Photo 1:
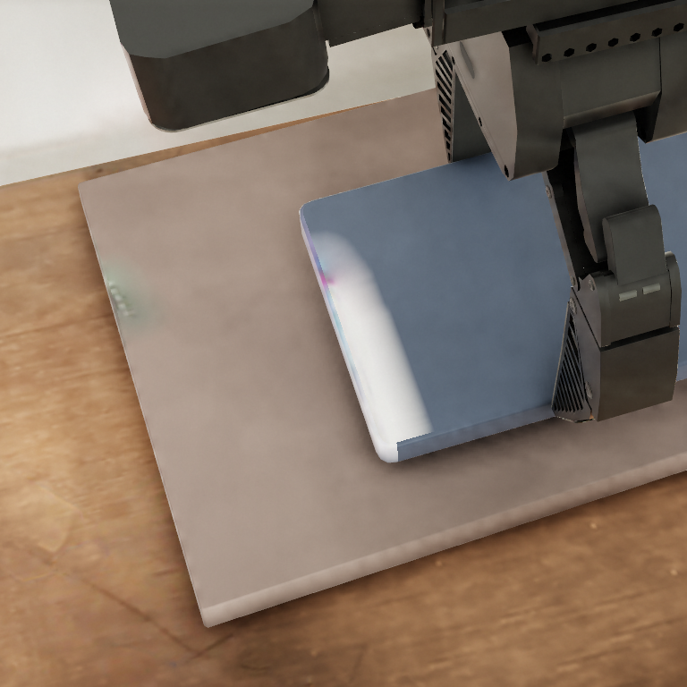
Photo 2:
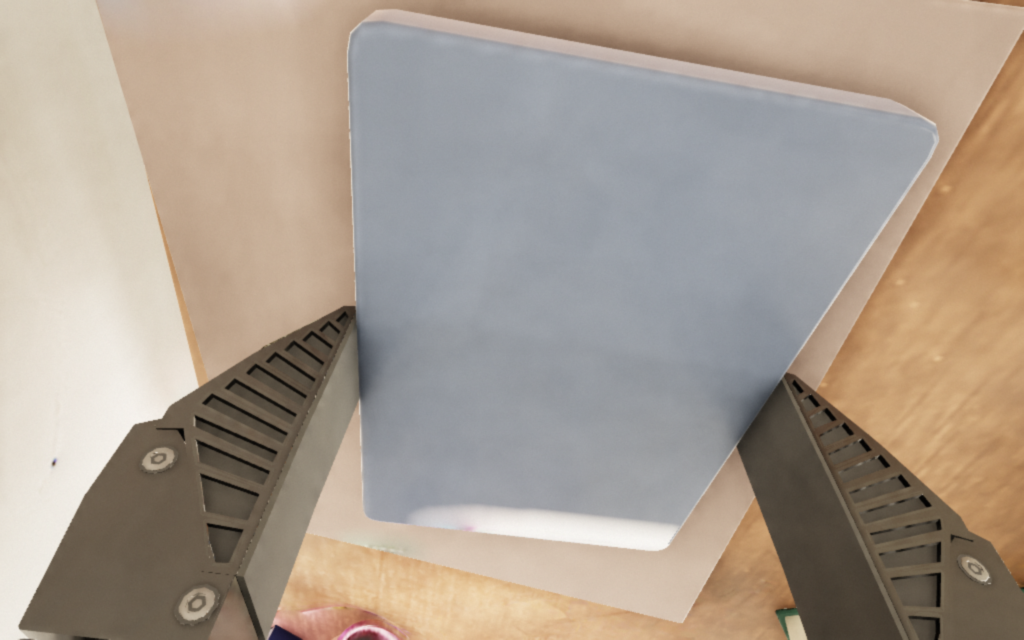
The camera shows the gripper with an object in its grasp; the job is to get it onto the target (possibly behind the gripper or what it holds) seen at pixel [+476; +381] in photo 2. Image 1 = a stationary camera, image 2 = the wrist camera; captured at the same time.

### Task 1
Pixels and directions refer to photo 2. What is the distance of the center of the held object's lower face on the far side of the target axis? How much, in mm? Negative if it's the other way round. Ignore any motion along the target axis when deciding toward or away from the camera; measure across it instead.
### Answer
-32.3
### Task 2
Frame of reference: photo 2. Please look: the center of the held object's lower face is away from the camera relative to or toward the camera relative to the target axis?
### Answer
toward
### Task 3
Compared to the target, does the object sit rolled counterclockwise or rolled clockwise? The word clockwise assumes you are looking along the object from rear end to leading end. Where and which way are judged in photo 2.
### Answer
clockwise
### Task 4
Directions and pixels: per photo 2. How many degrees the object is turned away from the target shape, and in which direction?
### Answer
3° clockwise
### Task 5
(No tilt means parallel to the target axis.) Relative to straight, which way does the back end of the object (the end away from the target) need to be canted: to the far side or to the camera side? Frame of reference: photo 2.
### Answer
Camera side
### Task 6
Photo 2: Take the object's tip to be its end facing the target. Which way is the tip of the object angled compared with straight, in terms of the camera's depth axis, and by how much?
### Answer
Toward the camera, 3°
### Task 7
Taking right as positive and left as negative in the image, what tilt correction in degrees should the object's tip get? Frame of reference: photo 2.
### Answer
9°
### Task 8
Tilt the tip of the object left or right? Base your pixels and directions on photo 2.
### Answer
Right
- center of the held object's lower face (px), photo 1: [538, 284]
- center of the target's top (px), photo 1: [433, 285]
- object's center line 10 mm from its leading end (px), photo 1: [540, 269]
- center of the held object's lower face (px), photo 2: [562, 351]
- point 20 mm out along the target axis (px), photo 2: [462, 424]
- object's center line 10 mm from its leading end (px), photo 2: [564, 378]
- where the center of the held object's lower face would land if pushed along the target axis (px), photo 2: [567, 320]
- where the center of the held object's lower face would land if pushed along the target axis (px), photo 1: [536, 311]
